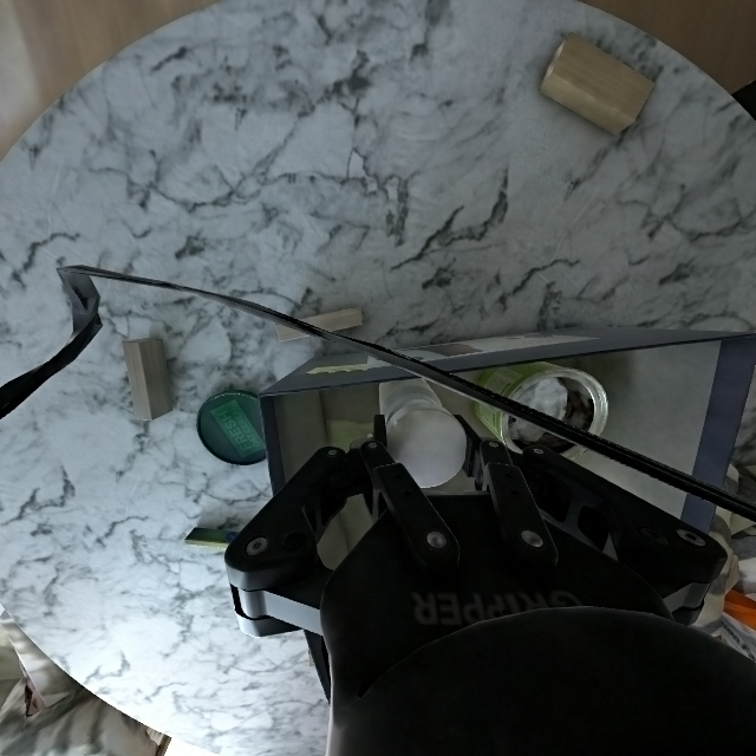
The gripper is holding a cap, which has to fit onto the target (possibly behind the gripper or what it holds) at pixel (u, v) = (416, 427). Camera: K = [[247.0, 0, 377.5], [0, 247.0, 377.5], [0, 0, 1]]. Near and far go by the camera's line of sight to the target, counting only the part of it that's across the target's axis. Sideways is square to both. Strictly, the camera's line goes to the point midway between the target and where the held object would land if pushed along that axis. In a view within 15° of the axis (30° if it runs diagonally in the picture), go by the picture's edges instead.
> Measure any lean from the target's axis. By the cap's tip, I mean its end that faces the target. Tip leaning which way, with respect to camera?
Away from the camera.
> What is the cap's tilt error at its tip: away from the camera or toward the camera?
The tip is off by 5° away from the camera.
